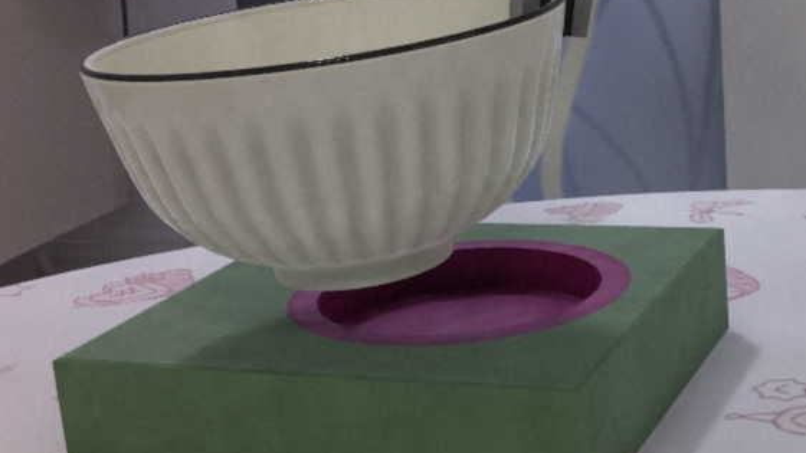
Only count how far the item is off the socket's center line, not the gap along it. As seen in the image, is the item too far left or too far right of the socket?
Too far left

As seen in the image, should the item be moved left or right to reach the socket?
Right

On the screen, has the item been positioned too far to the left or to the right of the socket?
It has been positioned too far to the left.

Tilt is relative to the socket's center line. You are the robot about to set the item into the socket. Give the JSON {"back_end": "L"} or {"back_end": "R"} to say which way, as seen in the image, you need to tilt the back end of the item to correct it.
{"back_end": "R"}

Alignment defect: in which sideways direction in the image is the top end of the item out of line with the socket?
Left

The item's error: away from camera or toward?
Toward the camera.

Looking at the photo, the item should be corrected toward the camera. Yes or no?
No

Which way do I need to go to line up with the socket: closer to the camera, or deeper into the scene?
Deeper into the scene.
